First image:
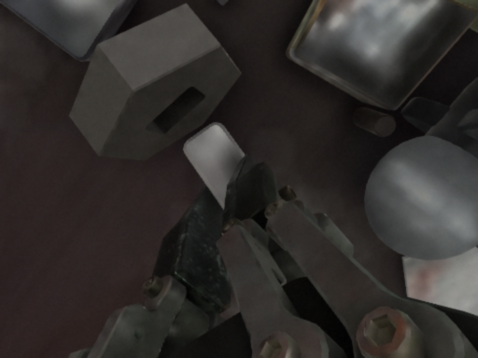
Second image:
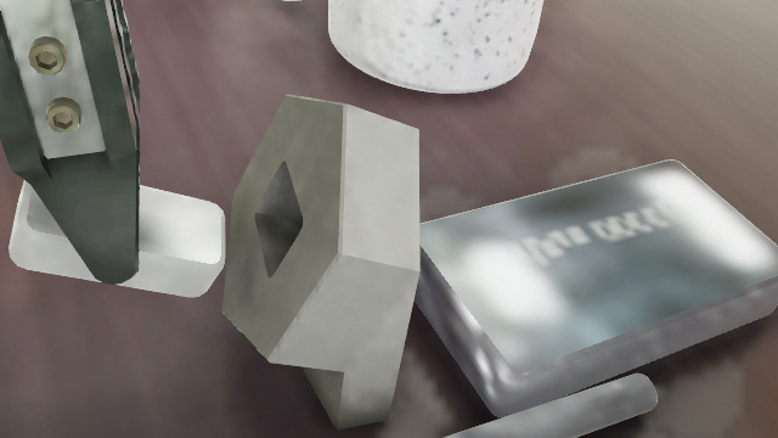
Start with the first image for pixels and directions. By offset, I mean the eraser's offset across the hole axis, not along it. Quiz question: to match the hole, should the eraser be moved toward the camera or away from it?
Toward it

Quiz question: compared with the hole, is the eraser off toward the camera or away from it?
Away from it

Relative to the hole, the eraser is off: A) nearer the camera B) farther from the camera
B

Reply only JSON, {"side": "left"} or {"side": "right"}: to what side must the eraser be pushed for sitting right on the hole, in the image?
{"side": "left"}

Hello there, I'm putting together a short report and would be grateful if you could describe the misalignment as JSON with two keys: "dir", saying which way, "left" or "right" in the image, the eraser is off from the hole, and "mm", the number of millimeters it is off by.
{"dir": "right", "mm": 1.8}

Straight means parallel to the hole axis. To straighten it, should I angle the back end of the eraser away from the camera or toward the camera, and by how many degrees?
Toward the camera, 3 degrees

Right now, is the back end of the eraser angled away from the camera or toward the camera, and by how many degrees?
Away from the camera, 3 degrees

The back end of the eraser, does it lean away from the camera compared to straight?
Yes

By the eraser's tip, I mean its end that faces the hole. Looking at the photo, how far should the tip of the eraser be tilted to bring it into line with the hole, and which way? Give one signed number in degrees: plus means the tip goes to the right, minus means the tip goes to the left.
-3°

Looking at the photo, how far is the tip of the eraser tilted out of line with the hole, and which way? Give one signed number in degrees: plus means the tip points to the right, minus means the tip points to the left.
3°

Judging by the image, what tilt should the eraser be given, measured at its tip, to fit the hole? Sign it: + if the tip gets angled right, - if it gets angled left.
-3°
